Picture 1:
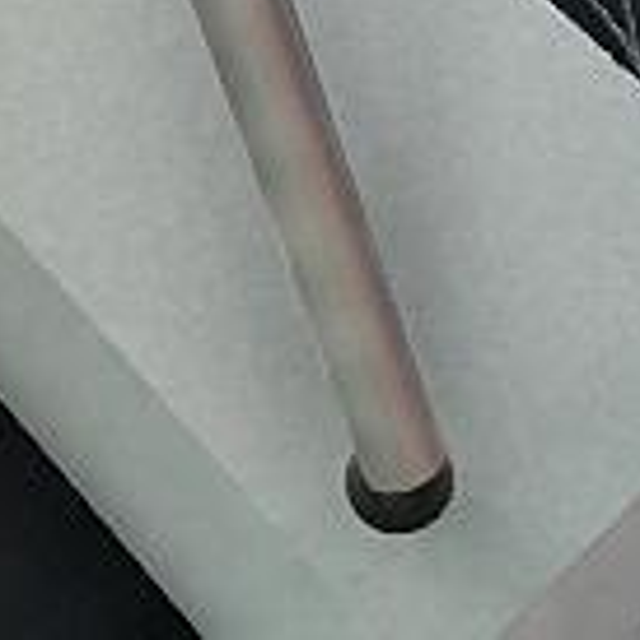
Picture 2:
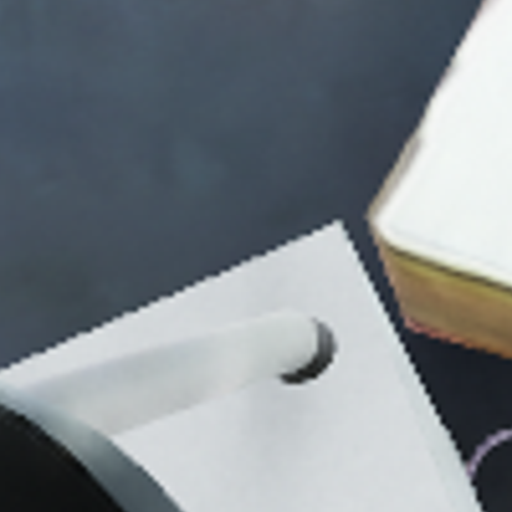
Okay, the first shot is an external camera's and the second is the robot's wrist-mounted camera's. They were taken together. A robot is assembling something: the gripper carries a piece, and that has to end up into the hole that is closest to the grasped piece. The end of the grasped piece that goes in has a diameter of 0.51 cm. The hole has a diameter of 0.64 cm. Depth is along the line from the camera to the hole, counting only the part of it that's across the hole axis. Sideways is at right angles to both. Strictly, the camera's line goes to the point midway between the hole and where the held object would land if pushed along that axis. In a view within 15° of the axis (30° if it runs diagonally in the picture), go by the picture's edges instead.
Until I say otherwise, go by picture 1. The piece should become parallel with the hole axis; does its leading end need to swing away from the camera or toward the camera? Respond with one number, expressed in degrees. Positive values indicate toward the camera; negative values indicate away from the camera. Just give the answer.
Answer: -29
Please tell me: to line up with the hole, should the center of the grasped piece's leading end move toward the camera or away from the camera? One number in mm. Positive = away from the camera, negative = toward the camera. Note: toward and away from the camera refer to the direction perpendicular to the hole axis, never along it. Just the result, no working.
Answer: 0
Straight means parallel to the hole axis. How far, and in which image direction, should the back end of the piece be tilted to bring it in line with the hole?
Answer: 19° to the right
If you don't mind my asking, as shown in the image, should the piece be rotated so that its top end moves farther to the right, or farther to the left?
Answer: Its top end should move 19° farther to the right.
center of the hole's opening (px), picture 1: (399, 479)
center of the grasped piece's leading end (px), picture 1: (406, 463)
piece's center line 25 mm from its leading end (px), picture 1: (277, 103)
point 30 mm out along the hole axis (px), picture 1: (413, 245)
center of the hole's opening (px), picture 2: (299, 350)
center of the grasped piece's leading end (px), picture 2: (288, 340)
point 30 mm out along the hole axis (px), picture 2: (196, 161)
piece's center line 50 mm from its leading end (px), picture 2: (185, 376)
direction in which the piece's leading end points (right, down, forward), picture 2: [0.15, 0.03, 0.99]
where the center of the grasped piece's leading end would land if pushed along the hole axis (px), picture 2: (295, 351)
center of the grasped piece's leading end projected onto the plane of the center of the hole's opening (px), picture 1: (405, 476)
